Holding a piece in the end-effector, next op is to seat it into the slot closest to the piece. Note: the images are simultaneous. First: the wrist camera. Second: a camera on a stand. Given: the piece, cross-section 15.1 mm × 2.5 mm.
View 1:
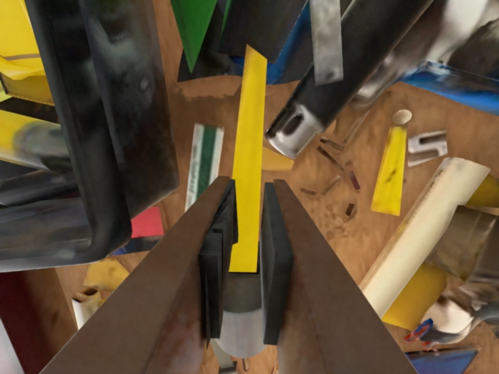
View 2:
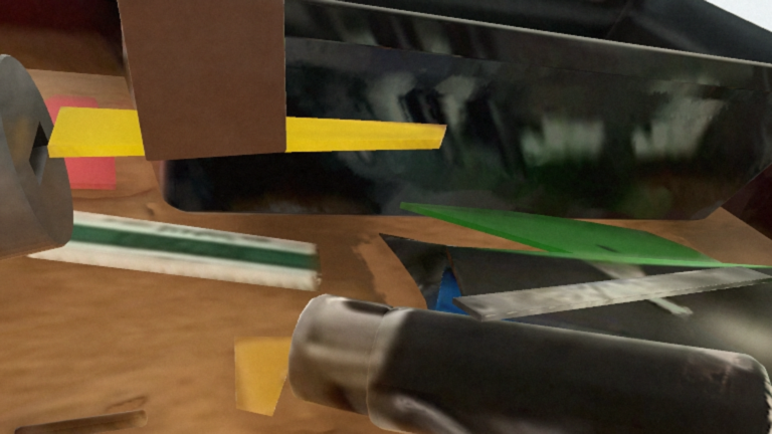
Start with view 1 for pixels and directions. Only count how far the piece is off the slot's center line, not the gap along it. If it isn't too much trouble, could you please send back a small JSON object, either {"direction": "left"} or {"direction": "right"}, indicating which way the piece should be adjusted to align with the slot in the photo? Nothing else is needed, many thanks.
{"direction": "right"}
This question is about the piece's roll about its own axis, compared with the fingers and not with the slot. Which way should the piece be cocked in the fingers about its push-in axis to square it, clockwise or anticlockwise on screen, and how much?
clockwise, 6°
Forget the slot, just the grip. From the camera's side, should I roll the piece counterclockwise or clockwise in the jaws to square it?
clockwise
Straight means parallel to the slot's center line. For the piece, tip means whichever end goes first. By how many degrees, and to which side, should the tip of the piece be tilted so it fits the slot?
7° to the right
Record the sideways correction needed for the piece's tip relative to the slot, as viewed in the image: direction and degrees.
Right, 7°
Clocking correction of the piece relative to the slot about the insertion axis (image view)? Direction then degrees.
CW 7 deg
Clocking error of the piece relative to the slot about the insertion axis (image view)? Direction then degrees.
CCW 7 deg
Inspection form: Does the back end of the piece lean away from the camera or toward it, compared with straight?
The back end leans 11° away from the camera.
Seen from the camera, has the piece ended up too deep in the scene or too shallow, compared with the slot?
Too shallow
